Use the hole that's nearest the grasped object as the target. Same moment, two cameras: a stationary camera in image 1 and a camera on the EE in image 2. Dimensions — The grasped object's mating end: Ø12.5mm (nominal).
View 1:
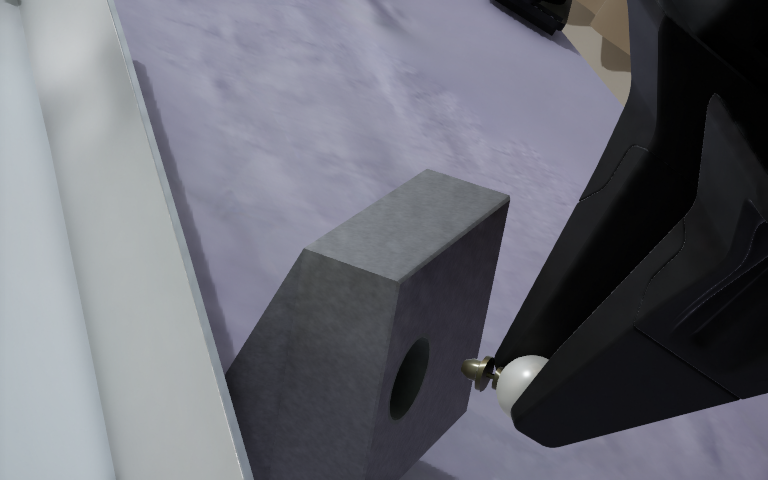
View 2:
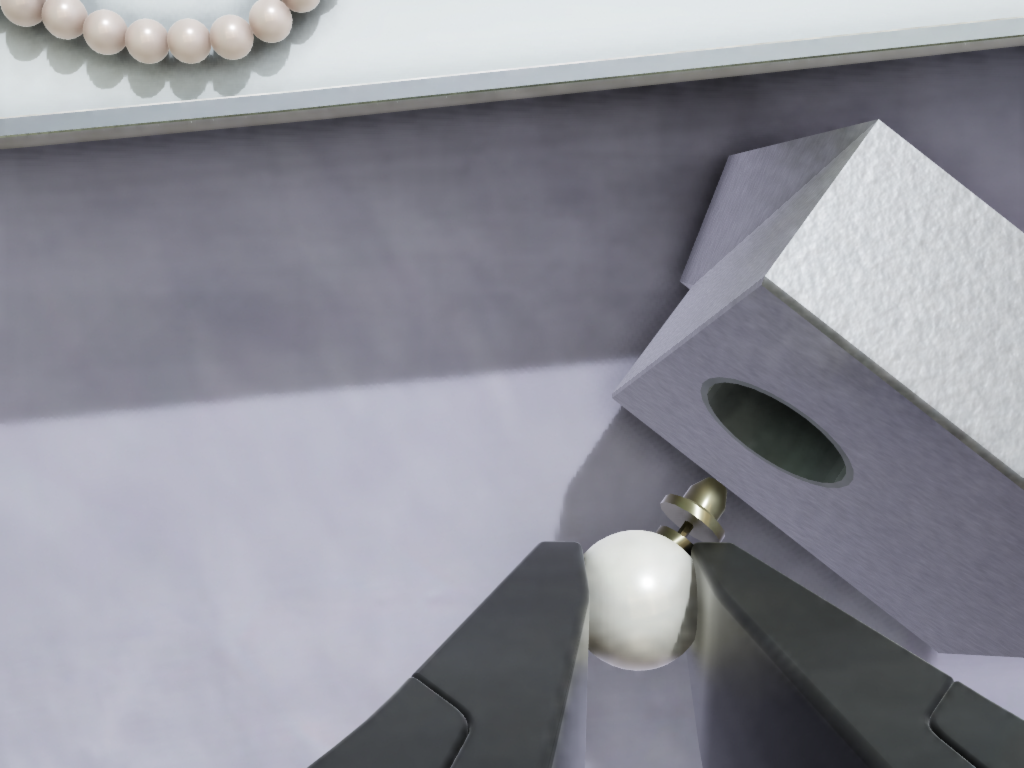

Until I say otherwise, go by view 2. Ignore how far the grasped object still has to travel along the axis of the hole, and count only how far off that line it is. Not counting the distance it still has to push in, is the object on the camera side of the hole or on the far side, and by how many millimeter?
On the camera side, 10 mm.

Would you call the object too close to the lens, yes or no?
Yes
